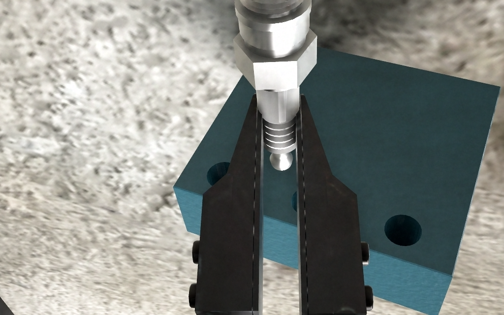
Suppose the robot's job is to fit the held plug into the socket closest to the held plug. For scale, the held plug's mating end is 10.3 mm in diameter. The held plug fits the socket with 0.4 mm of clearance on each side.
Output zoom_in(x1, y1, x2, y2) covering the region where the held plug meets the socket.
zoom_in(130, 10, 390, 270)
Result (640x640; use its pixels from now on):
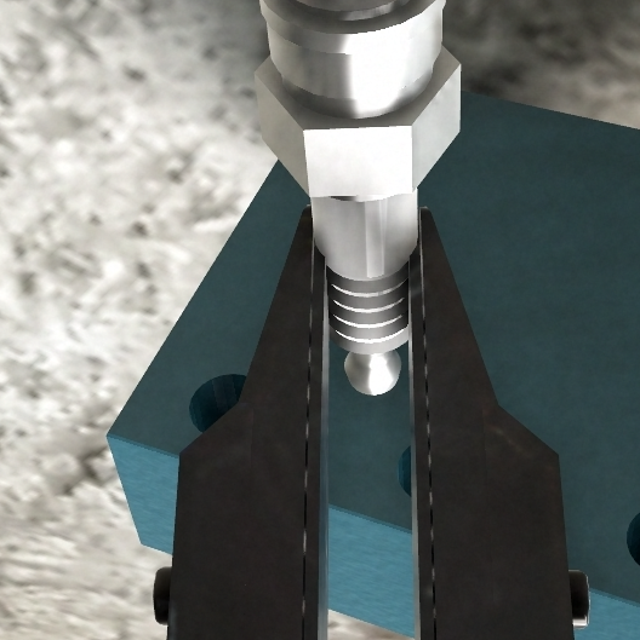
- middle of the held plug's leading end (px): [373, 375]
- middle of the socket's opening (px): [439, 470]
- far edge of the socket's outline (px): [437, 435]
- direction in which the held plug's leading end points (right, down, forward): [0.07, 0.63, 0.77]
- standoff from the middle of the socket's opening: 27.4 mm
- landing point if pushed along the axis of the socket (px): [383, 508]

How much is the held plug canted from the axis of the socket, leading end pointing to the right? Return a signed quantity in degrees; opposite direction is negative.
-1

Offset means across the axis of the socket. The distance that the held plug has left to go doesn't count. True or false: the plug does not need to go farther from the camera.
False

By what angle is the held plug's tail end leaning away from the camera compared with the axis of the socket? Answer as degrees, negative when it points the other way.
1
